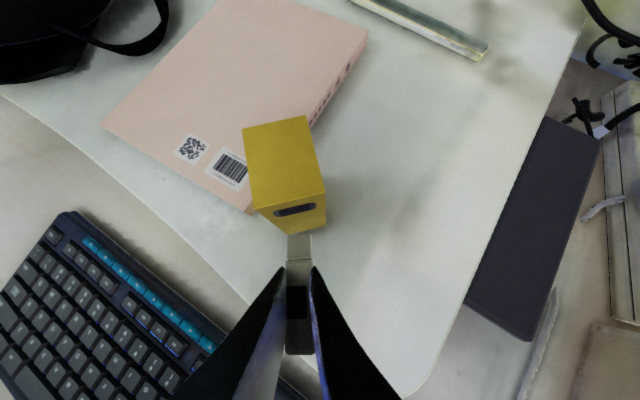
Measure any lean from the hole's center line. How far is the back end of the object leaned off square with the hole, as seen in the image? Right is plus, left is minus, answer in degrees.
-11°

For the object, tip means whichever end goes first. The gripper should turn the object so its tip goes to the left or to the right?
So the tip goes to the left.

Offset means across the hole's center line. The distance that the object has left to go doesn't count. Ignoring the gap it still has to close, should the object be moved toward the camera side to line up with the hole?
Yes

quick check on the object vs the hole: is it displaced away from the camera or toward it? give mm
away from the camera, 5 mm
